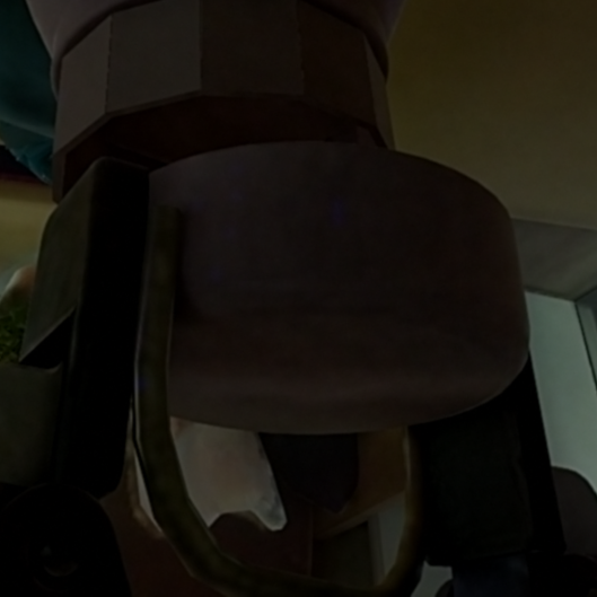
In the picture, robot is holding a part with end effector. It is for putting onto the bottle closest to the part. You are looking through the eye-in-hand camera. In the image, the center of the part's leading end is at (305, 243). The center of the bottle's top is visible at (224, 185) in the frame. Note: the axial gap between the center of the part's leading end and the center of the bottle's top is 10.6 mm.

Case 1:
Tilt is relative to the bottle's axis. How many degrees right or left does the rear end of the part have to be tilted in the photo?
4° right.
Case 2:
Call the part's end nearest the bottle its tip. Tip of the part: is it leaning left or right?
Right.
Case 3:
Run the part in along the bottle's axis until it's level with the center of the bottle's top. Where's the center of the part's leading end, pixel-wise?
(300, 179)
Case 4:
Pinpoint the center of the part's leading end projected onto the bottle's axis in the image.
(226, 250)
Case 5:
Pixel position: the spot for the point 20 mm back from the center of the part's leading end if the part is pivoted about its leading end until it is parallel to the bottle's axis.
(317, 384)
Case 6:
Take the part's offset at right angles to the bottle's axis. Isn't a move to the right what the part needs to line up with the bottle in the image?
No
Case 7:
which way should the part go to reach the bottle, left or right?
left
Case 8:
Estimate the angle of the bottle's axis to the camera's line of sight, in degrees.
62
